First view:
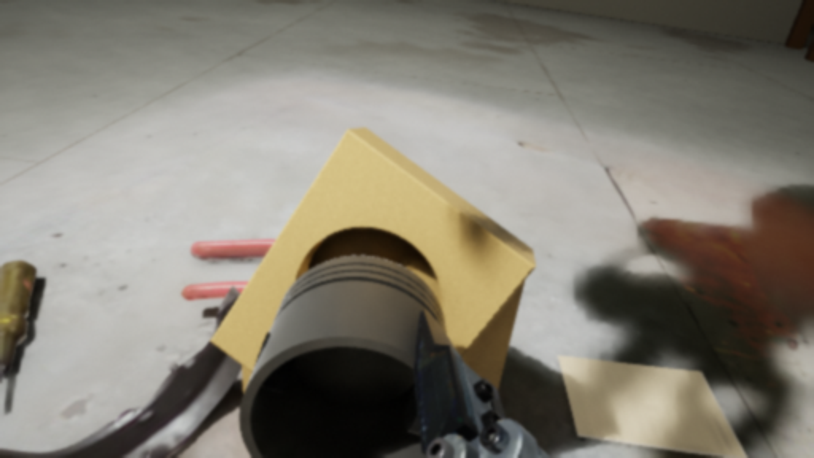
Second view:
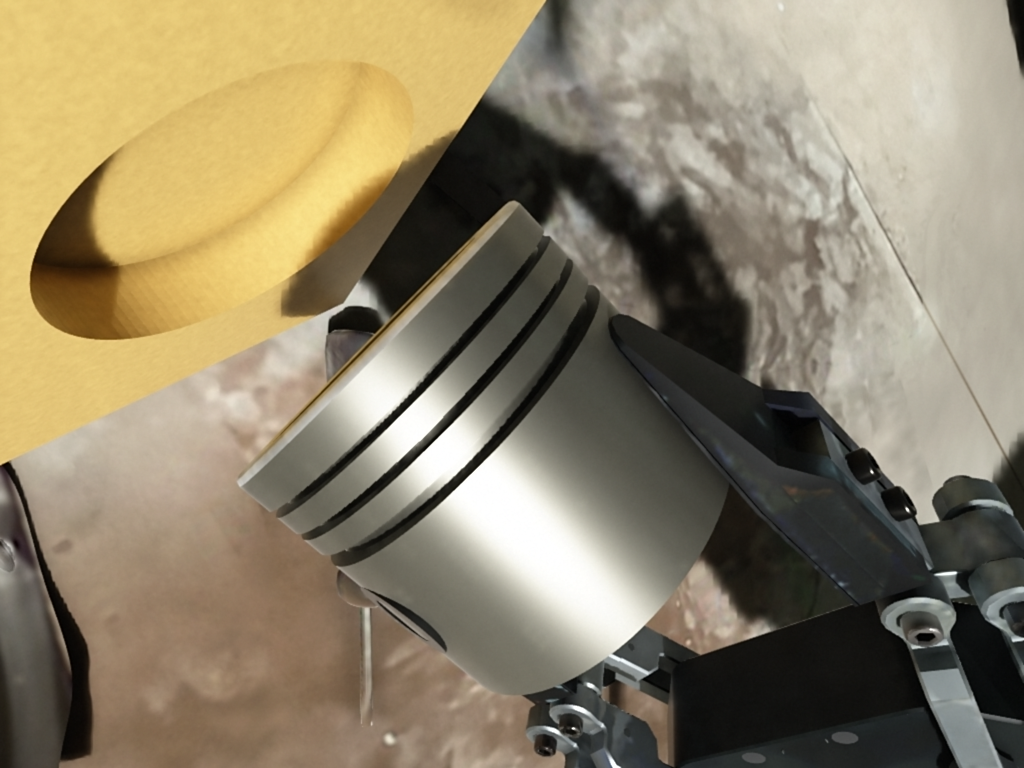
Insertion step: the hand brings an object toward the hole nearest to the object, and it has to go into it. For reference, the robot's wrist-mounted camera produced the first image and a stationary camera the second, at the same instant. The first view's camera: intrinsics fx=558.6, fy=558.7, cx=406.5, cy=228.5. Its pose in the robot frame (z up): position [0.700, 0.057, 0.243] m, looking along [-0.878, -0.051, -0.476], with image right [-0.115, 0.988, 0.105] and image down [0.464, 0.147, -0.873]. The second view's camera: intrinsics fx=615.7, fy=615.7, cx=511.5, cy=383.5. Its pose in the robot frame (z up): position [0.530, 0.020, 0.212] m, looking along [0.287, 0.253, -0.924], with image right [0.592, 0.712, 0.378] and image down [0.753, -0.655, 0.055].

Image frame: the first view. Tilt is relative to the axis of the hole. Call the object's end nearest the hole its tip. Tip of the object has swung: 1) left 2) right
1

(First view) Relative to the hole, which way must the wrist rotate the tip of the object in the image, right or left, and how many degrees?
Right, 9 degrees

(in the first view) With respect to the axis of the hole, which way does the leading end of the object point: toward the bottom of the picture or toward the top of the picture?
up

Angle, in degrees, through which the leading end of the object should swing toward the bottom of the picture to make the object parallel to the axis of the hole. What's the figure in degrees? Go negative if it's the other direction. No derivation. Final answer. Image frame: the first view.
11

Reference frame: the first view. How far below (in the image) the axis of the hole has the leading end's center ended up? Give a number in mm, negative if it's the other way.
1.8
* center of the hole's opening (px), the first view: (366, 301)
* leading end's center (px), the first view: (361, 329)
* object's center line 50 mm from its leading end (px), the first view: (347, 428)
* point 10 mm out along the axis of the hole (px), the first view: (360, 309)
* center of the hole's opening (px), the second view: (251, 218)
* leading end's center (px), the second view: (377, 334)
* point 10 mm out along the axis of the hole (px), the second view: (290, 269)
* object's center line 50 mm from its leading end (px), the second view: (584, 531)
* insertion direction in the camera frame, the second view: [-0.60, -0.80, -0.01]
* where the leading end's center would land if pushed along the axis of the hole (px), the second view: (279, 206)
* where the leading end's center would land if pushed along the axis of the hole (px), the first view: (377, 306)

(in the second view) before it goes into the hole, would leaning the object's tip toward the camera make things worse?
yes

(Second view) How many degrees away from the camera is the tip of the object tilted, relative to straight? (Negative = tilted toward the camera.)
-11°
